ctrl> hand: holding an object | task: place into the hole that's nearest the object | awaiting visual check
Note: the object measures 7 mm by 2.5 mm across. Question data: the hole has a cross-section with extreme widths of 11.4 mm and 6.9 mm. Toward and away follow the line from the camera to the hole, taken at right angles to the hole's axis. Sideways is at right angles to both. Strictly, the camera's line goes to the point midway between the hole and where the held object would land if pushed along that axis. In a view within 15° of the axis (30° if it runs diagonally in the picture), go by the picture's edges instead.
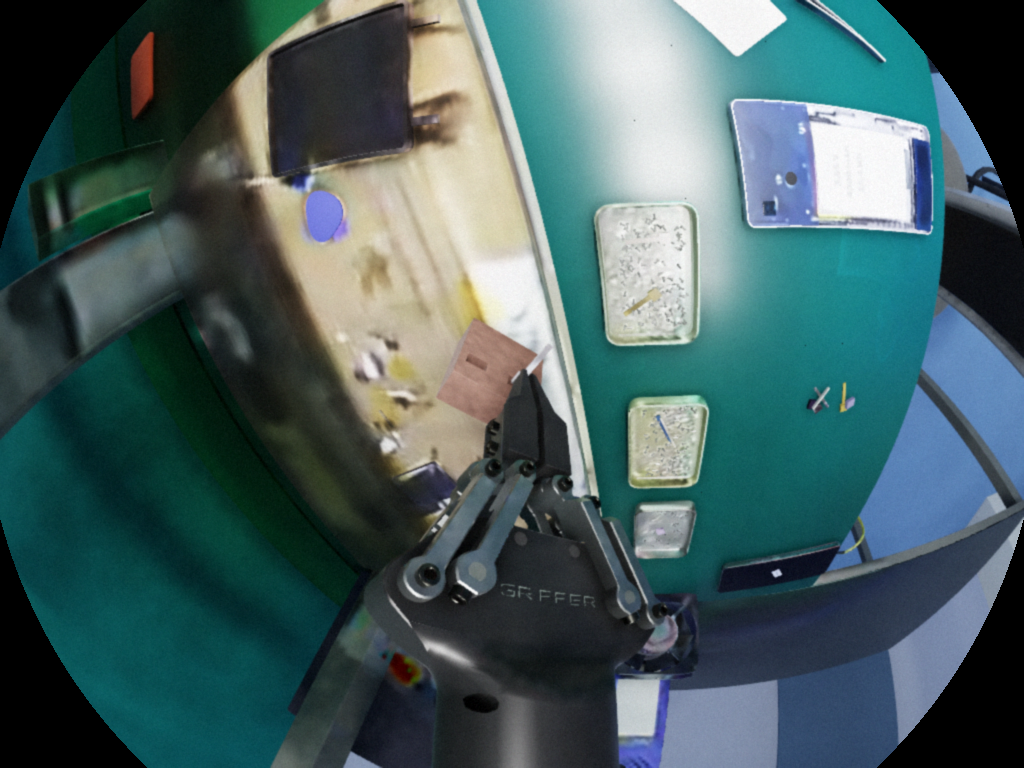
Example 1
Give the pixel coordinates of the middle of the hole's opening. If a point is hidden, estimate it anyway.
[517, 384]
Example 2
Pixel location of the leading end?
[517, 384]
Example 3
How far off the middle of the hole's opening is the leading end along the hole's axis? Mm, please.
4 mm
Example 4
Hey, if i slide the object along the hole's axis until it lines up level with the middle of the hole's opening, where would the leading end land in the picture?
[513, 389]
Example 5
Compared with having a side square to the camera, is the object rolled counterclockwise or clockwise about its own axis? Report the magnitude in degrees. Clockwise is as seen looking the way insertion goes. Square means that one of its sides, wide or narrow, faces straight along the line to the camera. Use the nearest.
Can't tell exactly from this view: probably between 23° counterclockwise and 54° counterclockwise. I'd look again from closer, or from another side.
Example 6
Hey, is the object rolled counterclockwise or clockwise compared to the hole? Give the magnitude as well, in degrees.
Unclear from this view: somewhere between 0° and 31° counterclockwise. I'd look again from closer, or from another side.
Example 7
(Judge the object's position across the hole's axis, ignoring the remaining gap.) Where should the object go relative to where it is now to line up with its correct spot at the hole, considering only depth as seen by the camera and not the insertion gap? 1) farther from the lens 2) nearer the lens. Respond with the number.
1
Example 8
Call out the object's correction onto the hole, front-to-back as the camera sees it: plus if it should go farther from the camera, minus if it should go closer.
+5 mm
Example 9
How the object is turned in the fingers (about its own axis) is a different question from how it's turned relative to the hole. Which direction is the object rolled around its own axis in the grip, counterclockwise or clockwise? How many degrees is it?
Hard to tell from this view: probably between 20° clockwise and 11° counterclockwise. I'd look again from closer, or from another side.
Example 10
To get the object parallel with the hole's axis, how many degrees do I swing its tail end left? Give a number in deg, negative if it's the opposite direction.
1
